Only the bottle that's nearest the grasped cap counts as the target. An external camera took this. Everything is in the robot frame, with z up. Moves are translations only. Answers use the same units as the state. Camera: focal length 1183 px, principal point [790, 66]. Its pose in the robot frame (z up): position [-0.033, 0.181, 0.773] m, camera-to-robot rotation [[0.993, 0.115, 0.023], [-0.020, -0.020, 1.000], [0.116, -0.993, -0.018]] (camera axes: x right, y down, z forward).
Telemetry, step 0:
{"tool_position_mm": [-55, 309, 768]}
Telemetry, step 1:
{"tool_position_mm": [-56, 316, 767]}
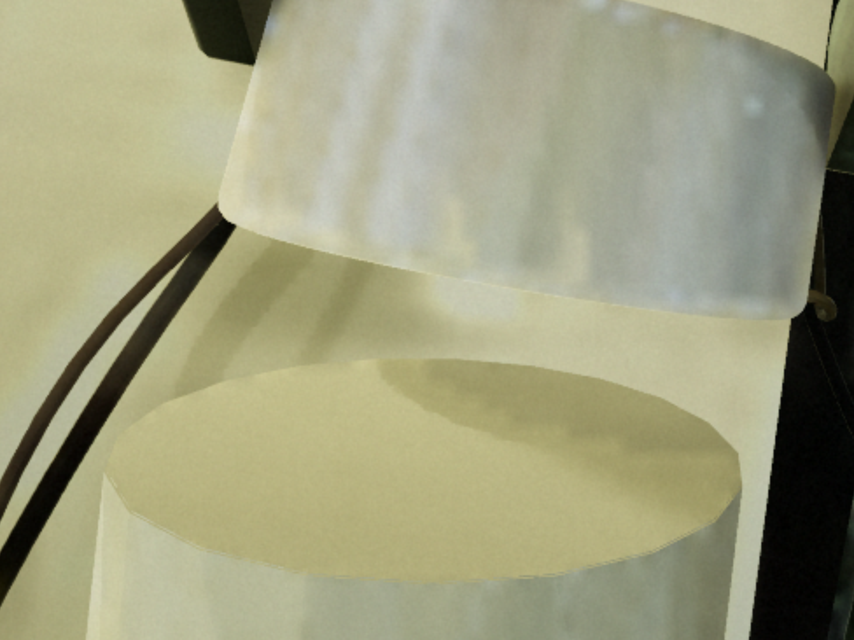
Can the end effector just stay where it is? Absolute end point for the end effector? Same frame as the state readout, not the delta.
[-56, 316, 767]
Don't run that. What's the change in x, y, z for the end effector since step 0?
[-1, 7, -1]
